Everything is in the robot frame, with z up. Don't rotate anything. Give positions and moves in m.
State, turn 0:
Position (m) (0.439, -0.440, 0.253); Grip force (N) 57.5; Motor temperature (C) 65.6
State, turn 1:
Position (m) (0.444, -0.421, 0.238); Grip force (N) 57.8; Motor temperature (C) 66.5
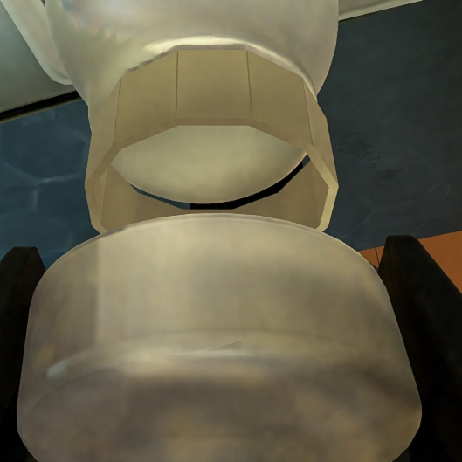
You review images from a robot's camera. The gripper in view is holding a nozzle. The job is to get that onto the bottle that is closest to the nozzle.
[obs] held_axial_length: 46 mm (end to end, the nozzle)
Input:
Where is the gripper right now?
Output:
(0.444, -0.421, 0.238)

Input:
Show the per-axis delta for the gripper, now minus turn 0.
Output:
(0.005, 0.019, -0.015)

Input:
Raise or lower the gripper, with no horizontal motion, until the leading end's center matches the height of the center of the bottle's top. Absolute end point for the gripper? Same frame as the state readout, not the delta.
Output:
(0.444, -0.421, 0.216)
